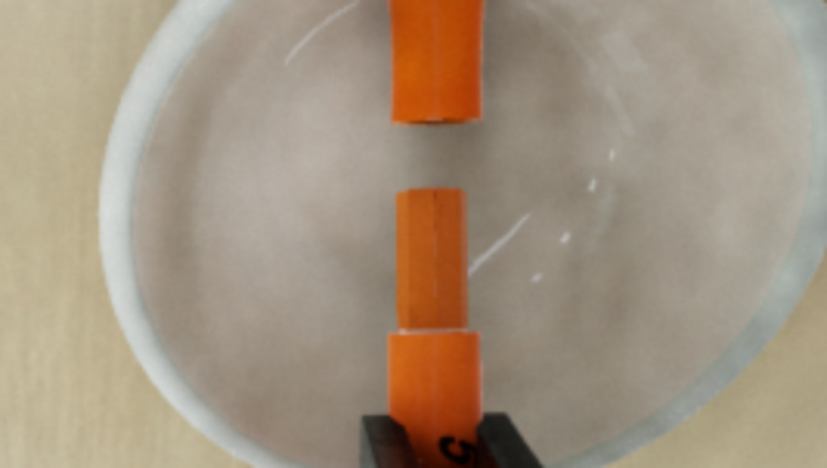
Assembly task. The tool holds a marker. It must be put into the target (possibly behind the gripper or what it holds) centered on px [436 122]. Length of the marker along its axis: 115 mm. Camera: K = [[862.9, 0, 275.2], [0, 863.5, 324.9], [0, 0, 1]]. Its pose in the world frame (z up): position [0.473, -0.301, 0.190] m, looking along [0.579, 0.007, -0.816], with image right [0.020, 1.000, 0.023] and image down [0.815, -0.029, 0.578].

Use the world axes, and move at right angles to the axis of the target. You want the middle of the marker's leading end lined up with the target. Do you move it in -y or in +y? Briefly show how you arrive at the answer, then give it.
Move right ≈ 0.9 mm, along [-0.08, 0.98, 0.17]
Move away from the camera ≈ 4.9 mm, along [0.44, 0.19, -0.88]
y: 0.9 × 0.98 + 4.9 × 0.19 = 1.8 mm
So: +y
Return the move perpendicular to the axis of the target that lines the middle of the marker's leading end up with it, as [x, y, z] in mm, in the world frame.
[2.0, 1.9, -4.1]
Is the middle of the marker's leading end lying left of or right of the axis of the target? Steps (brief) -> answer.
Leading end at [431, 192], target at [436, 122]
Gap along the axis ≈ 13.5 mm
Pushed straight in, it lands at [431, 120]
Its miss has a component of 5.0 px left
Scale that way ≈ 5.28 px/mm
Offset = 5.0 / 5.28 = 0.9 mm
So: Left
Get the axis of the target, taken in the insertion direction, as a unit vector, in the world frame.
[-0.90, 0.00, -0.45]
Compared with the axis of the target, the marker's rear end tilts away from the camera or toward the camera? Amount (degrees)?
8 degrees toward
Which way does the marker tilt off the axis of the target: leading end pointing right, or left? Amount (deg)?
1 degree left
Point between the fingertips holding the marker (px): [431, 461]
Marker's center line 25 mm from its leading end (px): [433, 322]
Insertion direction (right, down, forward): [-0.03, -0.99, -0.15]
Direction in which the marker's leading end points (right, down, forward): [-0.02, -1.00, -0.01]
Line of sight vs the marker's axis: 82 degrees
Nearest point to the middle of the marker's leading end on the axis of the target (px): [436, 192]
